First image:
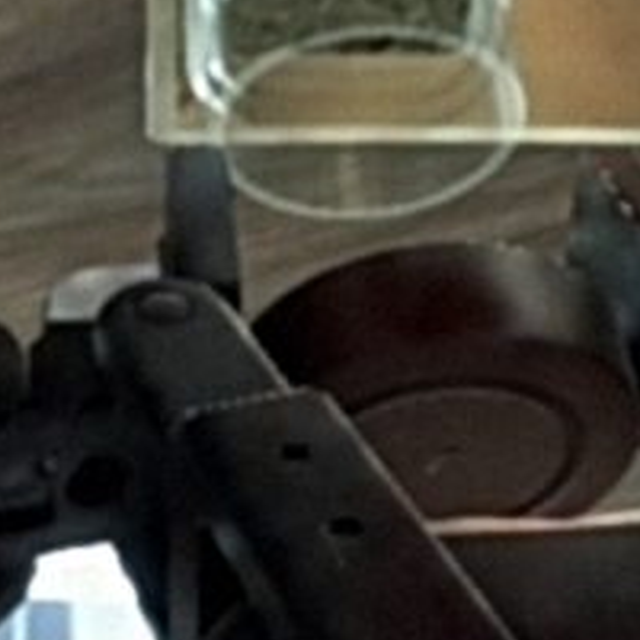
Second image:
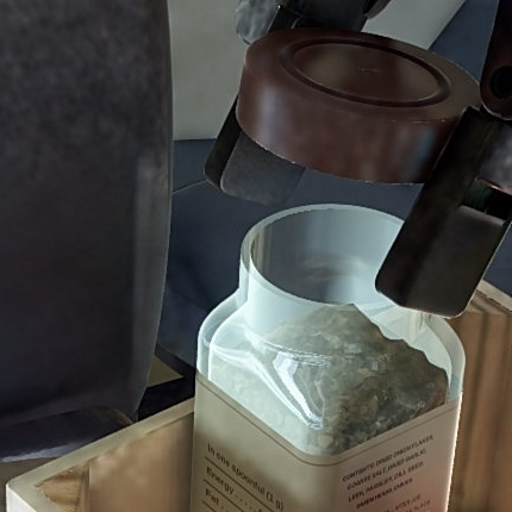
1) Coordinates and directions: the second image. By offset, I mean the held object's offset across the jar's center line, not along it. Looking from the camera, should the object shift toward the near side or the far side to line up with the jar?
Far side
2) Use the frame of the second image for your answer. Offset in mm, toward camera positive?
5.6 mm
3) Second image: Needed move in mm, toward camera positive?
-5.6 mm
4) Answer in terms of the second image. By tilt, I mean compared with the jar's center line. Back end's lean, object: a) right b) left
a
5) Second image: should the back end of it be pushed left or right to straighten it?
left
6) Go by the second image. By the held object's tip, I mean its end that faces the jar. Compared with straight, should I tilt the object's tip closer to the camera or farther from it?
Farther from the camera.
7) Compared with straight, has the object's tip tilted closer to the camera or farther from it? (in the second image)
Closer to the camera.
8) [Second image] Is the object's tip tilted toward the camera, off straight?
Yes.
